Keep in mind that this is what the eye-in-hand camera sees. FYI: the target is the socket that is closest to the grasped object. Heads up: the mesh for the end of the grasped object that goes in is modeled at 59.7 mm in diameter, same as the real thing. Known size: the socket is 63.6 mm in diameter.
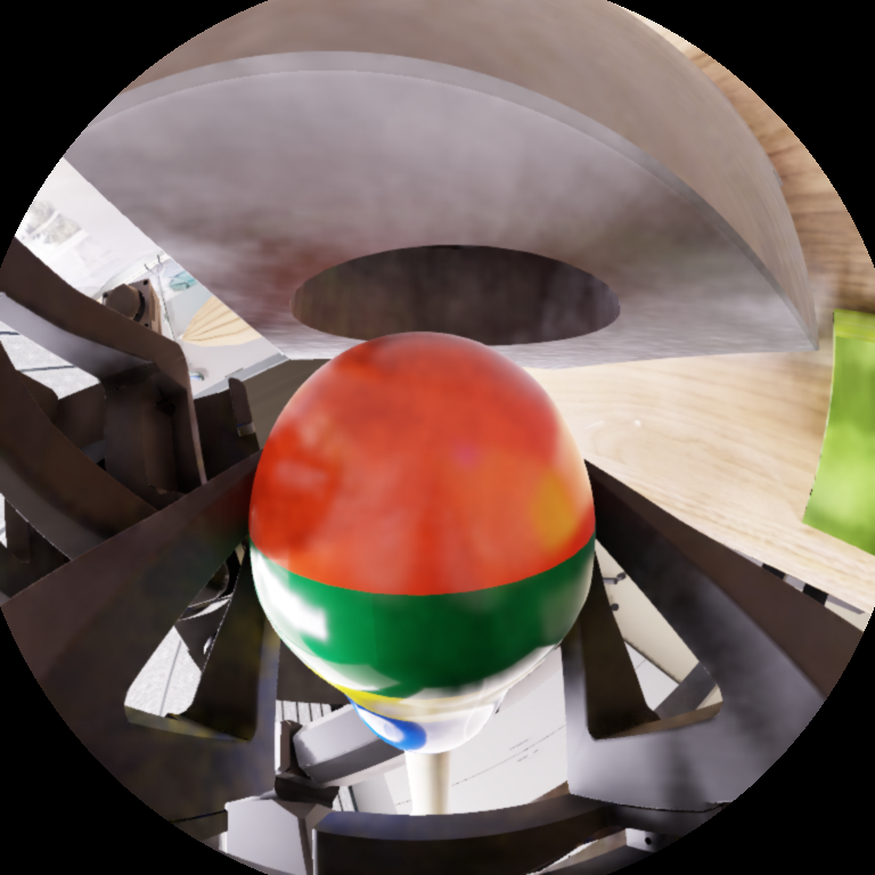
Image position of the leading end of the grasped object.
(421, 337)

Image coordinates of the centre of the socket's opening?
(454, 318)

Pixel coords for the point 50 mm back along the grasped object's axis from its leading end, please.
(423, 603)

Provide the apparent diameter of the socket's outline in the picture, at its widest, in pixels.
330 px

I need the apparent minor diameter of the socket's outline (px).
99 px

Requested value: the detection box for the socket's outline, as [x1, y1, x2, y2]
[289, 246, 619, 346]

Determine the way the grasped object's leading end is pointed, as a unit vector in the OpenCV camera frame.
[0.00, -1.00, -0.08]

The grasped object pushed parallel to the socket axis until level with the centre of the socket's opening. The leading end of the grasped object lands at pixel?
(421, 306)

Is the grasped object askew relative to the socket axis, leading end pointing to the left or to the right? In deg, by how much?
Left, 1 degree

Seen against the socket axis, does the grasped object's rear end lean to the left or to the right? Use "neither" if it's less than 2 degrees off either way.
neither

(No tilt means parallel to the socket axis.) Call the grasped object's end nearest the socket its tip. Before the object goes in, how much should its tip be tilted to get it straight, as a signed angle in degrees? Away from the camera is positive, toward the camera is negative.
-2°

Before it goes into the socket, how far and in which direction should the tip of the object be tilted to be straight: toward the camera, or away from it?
2° toward the camera

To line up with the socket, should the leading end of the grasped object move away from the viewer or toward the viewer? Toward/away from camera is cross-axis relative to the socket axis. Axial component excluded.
Away

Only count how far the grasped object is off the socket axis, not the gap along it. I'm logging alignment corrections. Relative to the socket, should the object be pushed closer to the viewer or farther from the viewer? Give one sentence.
It should be pushed farther from the viewer.

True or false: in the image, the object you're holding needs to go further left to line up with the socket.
False

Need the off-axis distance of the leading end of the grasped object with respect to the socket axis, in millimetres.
10 mm
